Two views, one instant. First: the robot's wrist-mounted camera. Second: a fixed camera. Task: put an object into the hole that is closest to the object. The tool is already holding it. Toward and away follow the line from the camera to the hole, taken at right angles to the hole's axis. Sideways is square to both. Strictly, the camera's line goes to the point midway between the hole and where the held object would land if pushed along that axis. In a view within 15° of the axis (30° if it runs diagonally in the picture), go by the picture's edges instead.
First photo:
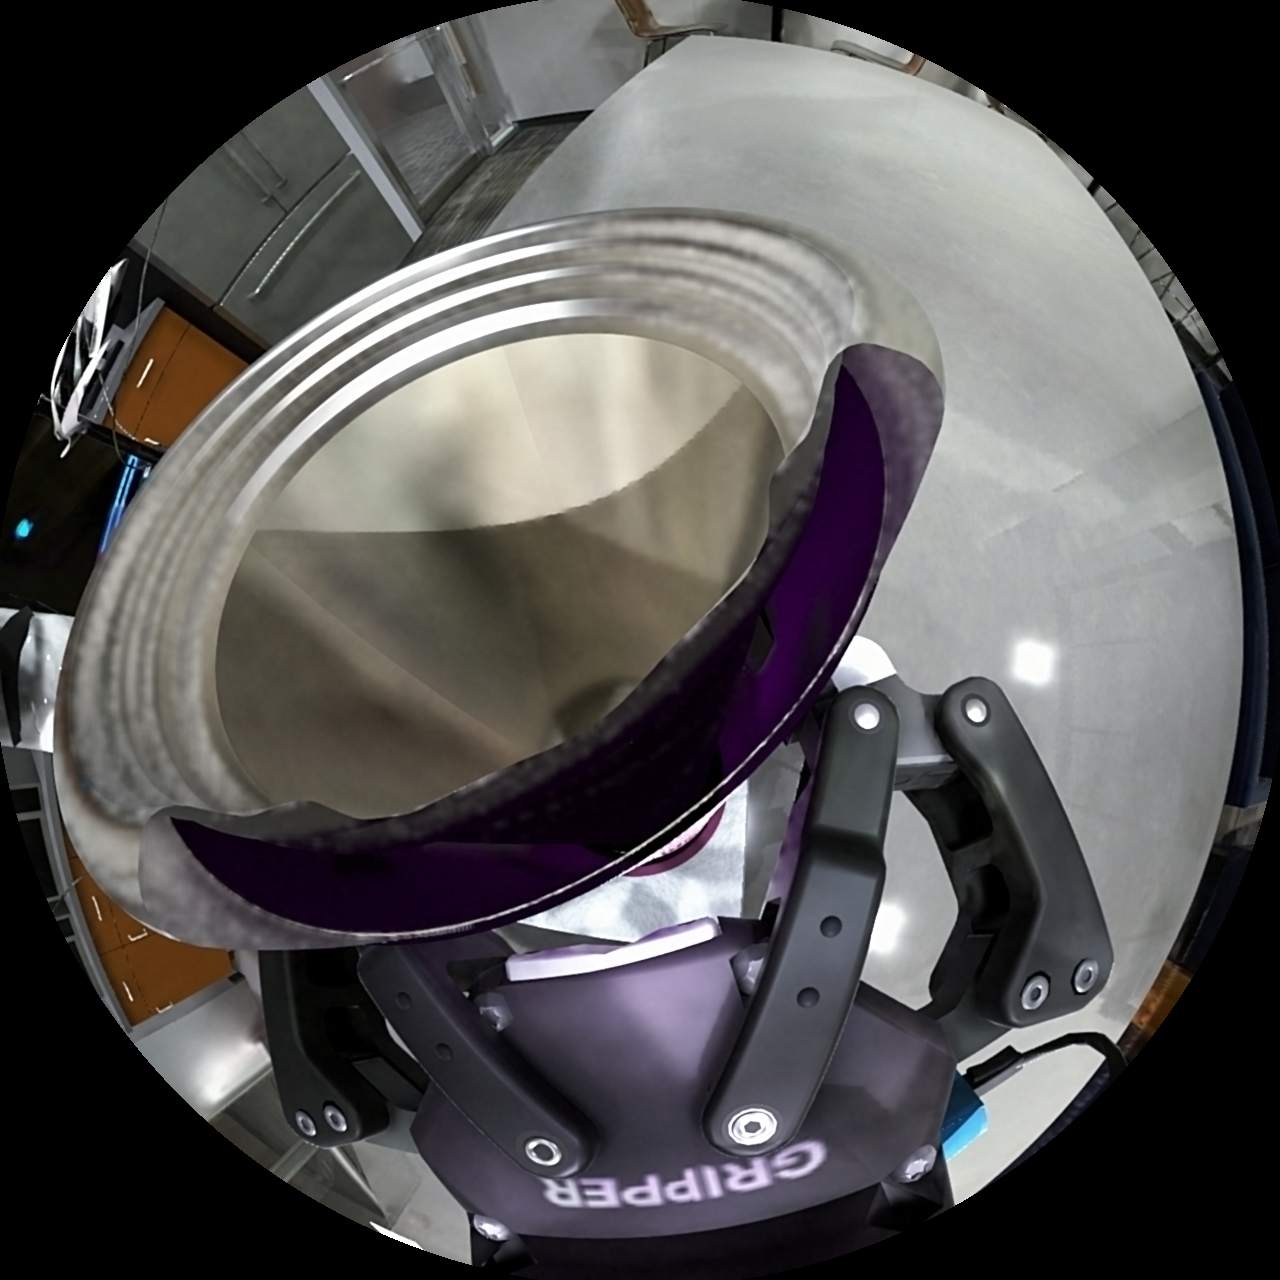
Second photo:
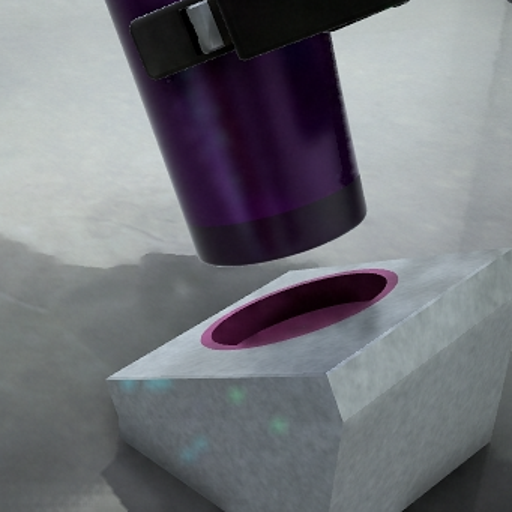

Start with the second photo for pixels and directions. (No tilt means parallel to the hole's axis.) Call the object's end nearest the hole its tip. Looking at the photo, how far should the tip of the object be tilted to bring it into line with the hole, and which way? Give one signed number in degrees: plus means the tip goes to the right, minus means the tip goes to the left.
3°
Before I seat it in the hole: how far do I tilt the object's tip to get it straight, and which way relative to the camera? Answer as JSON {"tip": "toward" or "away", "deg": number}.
{"tip": "toward", "deg": 4}
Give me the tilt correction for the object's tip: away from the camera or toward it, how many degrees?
Toward the camera, 4°
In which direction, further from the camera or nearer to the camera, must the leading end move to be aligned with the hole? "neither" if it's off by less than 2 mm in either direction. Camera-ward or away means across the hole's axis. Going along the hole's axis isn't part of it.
neither
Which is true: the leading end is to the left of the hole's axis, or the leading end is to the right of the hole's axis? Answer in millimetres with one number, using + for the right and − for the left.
3
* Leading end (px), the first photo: (632, 772)
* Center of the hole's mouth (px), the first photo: (635, 786)
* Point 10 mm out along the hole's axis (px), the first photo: (632, 780)
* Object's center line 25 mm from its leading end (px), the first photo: (621, 756)
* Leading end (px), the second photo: (282, 236)
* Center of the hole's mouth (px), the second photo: (298, 307)
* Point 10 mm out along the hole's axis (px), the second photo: (289, 283)
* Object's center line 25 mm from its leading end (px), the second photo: (265, 174)
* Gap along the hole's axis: 28 mm
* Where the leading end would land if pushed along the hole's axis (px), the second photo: (305, 304)
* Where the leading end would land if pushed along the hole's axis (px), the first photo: (641, 790)
